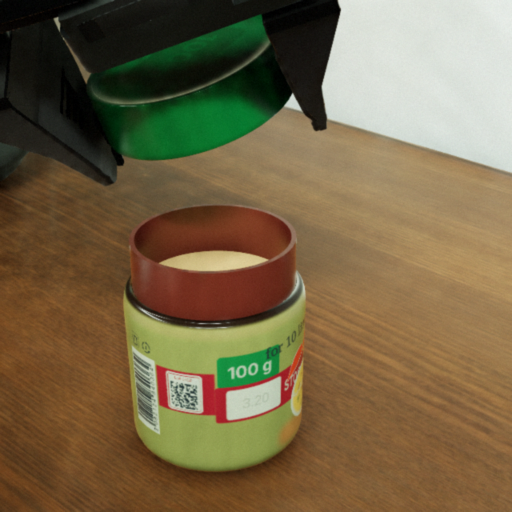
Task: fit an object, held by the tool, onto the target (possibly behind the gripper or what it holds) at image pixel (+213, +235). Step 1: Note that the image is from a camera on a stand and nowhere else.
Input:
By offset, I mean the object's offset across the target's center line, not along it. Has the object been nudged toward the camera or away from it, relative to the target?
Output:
Away from it

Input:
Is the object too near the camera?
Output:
No

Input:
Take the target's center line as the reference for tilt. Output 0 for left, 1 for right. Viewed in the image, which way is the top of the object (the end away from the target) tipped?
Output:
0

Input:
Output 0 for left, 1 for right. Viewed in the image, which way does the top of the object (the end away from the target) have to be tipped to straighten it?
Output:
1

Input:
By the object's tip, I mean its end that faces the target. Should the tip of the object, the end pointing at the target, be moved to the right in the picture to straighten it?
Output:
No

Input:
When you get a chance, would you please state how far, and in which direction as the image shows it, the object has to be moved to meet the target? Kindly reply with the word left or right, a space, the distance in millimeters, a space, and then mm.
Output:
right 3 mm

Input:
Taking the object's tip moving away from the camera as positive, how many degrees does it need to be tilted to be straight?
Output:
-8°

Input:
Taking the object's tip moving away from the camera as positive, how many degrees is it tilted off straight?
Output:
8°

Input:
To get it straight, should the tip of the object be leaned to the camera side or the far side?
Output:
Lean it 8° to the camera side.
